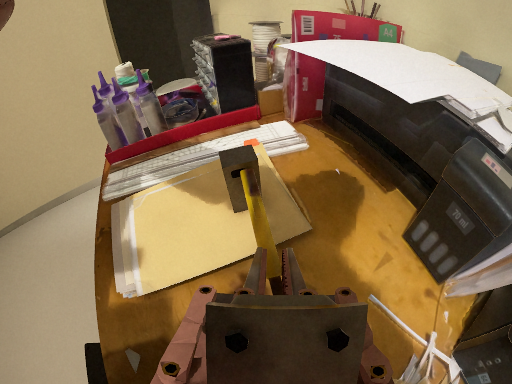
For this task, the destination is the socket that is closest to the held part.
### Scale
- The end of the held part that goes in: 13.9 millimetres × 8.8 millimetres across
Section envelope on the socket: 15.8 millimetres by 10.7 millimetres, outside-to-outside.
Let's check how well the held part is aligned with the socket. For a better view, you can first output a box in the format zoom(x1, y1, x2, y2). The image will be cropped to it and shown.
zoom(190, 120, 290, 220)
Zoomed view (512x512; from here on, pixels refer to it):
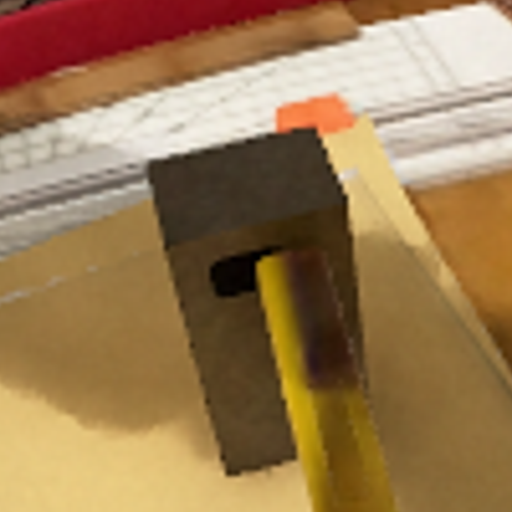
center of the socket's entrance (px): (249,272)
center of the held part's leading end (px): (289,260)
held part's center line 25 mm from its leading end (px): (314,355)
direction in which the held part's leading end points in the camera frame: [-0.21, -0.77, 0.61]
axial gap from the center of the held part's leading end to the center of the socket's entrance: 1.2 mm
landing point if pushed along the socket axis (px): (288,256)
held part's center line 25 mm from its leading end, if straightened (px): (320,346)

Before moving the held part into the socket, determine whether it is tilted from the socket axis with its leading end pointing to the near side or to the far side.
near side

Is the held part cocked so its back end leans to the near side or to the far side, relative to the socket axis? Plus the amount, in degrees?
4 degrees to the far side

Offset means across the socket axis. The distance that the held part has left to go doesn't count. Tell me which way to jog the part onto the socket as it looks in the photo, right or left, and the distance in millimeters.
Left, 8.3 millimeters

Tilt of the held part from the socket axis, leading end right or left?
right

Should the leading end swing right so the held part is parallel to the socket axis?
no

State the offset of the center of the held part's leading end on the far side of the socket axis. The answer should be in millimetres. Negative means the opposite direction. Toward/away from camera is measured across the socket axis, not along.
-0.9
